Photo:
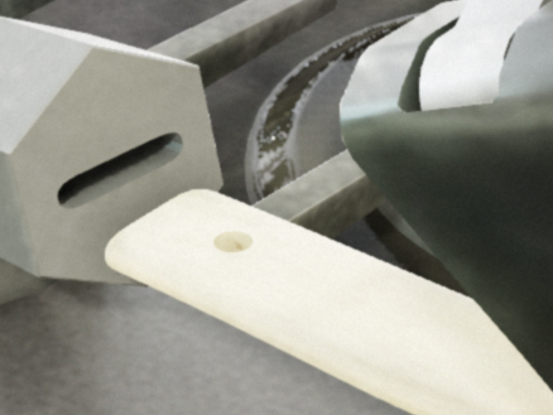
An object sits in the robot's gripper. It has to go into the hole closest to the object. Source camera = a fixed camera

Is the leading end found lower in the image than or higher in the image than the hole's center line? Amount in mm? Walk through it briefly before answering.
Leading end at (151, 223), hole at (121, 170)
Gap along the axis ≈ 13.5 mm
Pushed straight in, it lands at (107, 205)
Its miss has a component of 37.8 px toward the bottom of the picture
Scale that way ≈ 5.65 px/mm
Offset = 37.8 / 5.65 = 6.7 mm
Answer: Lower, 6.7 mm
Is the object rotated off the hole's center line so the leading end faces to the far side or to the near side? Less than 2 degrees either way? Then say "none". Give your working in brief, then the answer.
If it were straight, the object would be seen about 38° from end-on
It's seen about 52° from end-on
Its back end leans 52 - 38 = 14° to the far side, so its leading end points to the near side
Answer: Near side
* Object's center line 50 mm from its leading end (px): (390, 326)
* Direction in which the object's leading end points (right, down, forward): [-0.73, -0.27, 0.63]
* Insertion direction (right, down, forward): [-0.57, -0.19, 0.80]
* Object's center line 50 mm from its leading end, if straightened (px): (345, 306)
